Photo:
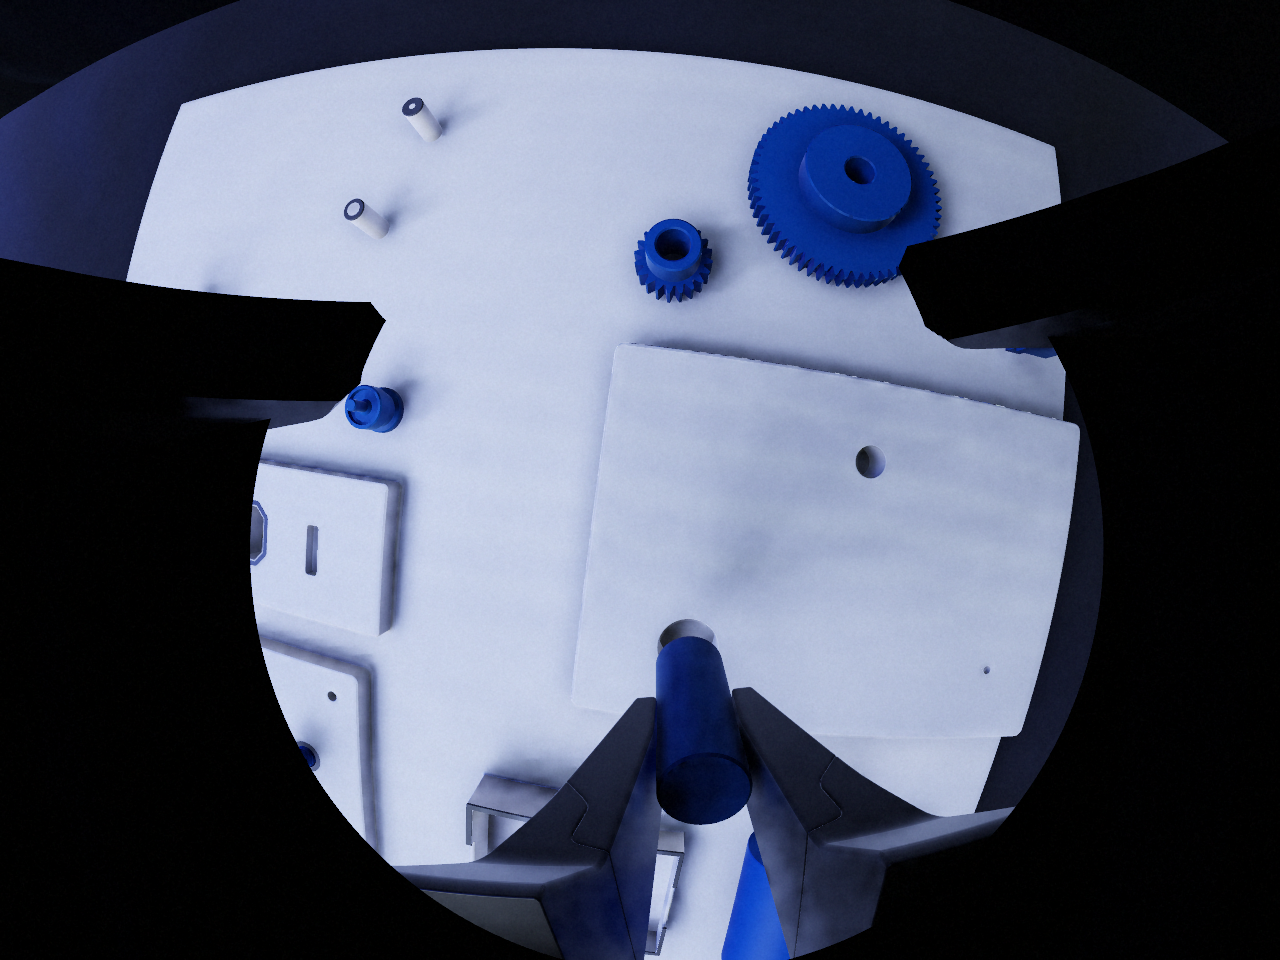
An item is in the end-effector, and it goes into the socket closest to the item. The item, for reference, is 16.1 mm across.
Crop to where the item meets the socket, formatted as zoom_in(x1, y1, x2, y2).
zoom_in(510, 570, 820, 880)
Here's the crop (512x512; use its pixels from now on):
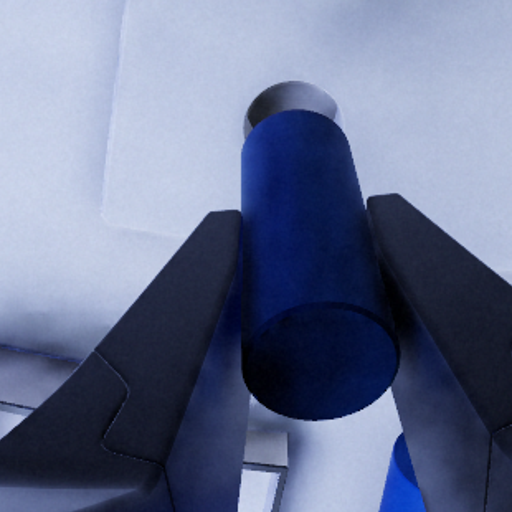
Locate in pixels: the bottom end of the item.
(295, 157)
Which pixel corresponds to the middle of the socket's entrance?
(293, 128)
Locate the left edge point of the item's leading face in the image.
(240, 163)
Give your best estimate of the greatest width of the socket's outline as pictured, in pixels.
99
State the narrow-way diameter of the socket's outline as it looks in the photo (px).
92
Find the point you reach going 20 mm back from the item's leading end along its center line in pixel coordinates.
(304, 226)
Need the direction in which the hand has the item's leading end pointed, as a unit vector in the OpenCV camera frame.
[0.02, -0.14, 0.99]
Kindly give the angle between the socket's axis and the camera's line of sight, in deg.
18.6
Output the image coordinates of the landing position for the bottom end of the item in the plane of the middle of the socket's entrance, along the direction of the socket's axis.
(291, 111)
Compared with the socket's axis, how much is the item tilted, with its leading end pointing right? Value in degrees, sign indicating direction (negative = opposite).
-0.9
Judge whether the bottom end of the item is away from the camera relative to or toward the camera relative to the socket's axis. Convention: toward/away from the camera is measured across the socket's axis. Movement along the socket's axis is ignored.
Toward
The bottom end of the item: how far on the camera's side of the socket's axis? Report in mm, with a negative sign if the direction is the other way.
3.1
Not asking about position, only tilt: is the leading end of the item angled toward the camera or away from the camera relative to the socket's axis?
Toward
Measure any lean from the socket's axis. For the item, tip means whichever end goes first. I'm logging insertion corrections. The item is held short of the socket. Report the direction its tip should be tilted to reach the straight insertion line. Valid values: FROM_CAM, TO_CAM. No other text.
FROM_CAM
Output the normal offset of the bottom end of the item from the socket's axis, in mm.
3.1
